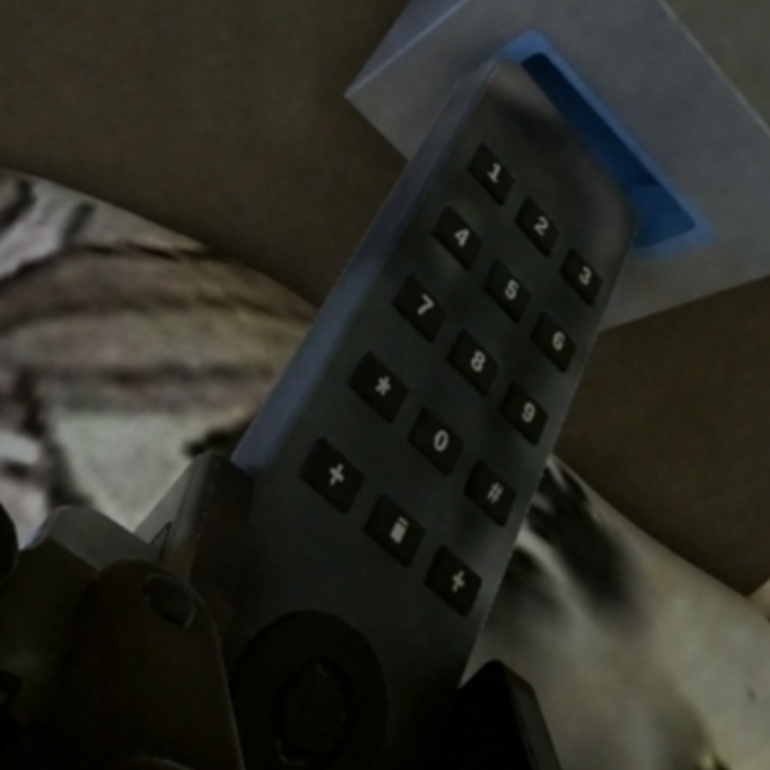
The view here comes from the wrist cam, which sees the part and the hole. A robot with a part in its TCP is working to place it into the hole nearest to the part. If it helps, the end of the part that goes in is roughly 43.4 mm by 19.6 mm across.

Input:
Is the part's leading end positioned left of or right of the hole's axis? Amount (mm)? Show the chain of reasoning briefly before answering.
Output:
Leading end at (536, 156), hole at (577, 165)
Gap along the axis ≈ 1.5 mm
Pushed straight in, it lands at (539, 150)
Its miss has a component of 40.2 px left
Scale that way ≈ 5.34 px/mm
Offset = 40.2 / 5.34 = 7.5 mm
=> 7.5 mm left
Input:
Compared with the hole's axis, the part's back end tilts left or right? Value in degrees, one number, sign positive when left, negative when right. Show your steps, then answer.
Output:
Leading end at (536, 156)
50 mm back along its center line: (441, 353)
If it were straight, that would be at (436, 350)
The difference has a component of 5.3 px right
At about 6.18 px/mm, that's 5.3 / 6.18 = 0.9 mm
Its back end leans asin(0.9 / 50) = 1° that way, so its leading end points left
=> -1
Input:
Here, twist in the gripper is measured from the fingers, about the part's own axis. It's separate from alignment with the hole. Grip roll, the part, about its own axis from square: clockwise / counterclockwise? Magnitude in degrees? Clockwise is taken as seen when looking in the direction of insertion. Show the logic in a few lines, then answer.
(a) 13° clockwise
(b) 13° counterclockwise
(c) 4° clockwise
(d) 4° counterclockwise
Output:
Across its leading end, its midline runs from (467, 73) to (601, 232)
Square in the fingers, that would run from (450, 85) to (619, 223)
So it's rolled about 13° clockwise
=> a
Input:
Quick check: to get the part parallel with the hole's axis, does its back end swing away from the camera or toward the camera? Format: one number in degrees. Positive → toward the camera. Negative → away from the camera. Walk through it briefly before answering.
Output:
Leading end at (536, 156)
50 mm back along its center line: (441, 353)
If it were straight, that would be at (436, 350)
The difference has a component of 0.3 px away from the camera
At about 3.49 px/mm, that's 0.3 / 3.49 = 0.1 mm
Its back end leans asin(0.1 / 50) = 0° that way
=> 0
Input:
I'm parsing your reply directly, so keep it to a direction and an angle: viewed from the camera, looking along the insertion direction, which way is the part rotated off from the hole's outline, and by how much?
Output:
clockwise 4°
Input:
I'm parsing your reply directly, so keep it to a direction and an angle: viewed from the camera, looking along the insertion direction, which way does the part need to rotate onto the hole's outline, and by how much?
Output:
counterclockwise 4°
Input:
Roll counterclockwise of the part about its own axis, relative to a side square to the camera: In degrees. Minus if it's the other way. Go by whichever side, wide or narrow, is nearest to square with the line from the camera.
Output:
-32
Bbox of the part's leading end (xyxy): [452, 52, 640, 232]
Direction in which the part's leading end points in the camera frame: [0.42, -0.75, 0.51]
